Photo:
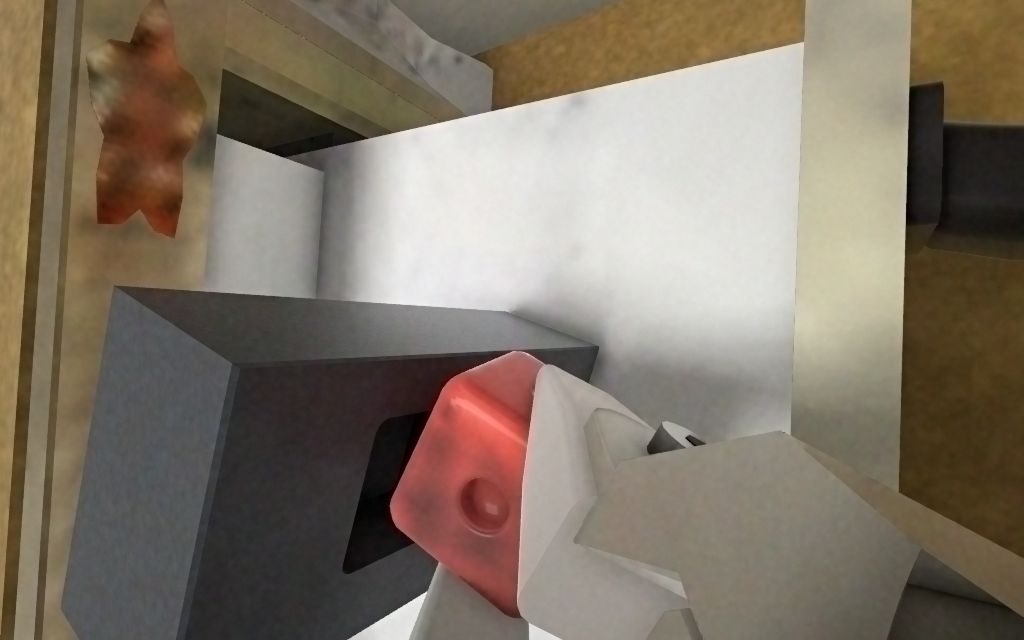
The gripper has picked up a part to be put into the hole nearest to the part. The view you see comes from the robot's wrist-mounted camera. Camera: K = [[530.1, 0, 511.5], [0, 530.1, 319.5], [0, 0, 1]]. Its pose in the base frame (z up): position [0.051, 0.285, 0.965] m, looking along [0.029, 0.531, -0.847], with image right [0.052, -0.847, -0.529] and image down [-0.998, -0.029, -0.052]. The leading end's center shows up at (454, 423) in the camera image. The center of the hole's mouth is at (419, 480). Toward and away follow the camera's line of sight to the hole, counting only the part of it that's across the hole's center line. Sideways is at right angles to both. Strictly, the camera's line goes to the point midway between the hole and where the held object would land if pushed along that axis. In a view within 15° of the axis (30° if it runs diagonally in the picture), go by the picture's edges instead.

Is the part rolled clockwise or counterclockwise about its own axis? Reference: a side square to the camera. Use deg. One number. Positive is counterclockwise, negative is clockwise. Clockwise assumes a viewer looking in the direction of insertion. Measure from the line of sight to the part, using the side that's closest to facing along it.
30

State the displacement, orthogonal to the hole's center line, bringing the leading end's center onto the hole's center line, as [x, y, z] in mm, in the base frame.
[-16.3, 4.7, -2.6]

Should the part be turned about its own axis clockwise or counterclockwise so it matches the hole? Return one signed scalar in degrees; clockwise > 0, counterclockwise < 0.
3

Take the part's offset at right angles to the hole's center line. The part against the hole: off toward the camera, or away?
toward the camera

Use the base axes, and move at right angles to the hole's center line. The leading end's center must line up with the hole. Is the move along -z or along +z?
-z

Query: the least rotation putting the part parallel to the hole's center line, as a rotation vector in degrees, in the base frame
[-12, 3, 12]

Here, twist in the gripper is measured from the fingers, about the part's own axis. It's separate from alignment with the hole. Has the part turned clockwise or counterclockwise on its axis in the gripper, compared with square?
Counterclockwise

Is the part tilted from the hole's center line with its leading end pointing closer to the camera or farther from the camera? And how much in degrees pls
Closer, 16 deg

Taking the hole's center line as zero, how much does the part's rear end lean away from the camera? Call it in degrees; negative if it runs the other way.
16

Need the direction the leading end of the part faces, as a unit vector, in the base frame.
[0.46, 0.86, 0.21]

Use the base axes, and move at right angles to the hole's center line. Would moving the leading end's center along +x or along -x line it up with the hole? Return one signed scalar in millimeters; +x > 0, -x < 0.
-16.3

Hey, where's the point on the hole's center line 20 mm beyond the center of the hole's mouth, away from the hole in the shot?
(489, 526)

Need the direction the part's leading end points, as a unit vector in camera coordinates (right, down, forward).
[-0.82, -0.50, 0.29]

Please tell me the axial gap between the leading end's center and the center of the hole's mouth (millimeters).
6.4 mm

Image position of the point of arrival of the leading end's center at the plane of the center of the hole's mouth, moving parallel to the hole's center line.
(431, 410)
